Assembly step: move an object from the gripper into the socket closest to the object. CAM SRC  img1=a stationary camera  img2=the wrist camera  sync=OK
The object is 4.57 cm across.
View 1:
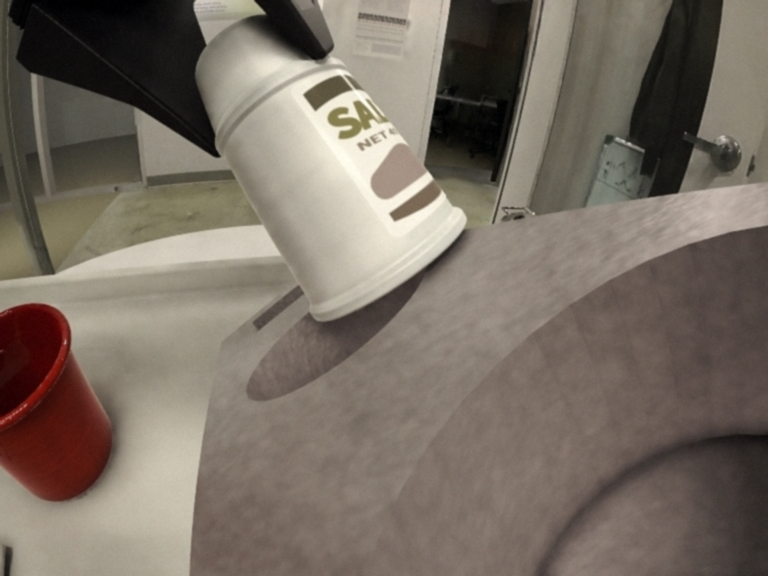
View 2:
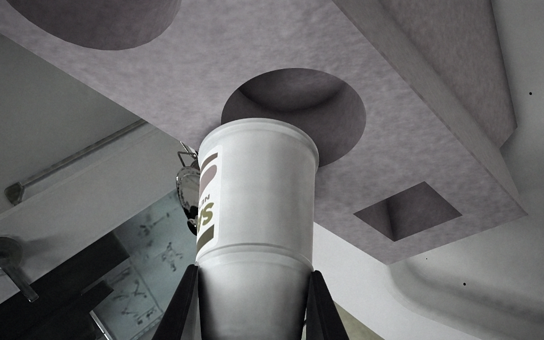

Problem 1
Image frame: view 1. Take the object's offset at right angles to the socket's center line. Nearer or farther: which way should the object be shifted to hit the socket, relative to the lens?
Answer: Nearer
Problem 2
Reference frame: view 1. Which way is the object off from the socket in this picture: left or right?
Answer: right
